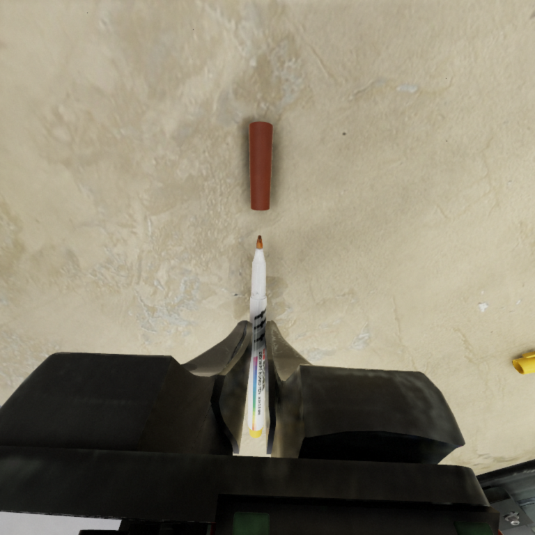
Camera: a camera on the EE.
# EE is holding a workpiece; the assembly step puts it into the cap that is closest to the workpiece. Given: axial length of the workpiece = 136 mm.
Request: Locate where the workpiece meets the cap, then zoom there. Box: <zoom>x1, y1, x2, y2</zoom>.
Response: <zoom>220, 170, 330, 280</zoom>
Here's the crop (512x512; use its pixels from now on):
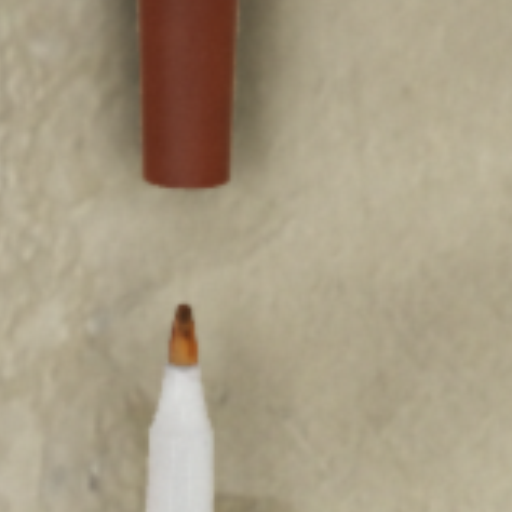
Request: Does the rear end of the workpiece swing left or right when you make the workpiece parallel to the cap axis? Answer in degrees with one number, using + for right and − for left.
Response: 1
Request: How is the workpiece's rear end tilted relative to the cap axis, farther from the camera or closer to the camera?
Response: closer
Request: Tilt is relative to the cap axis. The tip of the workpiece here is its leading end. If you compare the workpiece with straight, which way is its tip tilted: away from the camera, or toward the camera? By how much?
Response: Away from the camera, 14 degrees
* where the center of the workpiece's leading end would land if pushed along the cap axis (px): [185, 196]
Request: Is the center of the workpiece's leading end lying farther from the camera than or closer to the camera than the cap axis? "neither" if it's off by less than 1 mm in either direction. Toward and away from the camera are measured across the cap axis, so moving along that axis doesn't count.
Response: closer
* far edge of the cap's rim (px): [186, 169]
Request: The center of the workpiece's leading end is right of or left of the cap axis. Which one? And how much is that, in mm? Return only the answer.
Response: 0.1 mm left
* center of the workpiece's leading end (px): [184, 303]
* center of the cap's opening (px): [186, 178]
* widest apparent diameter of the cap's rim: 77 px
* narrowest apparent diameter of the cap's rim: 18 px
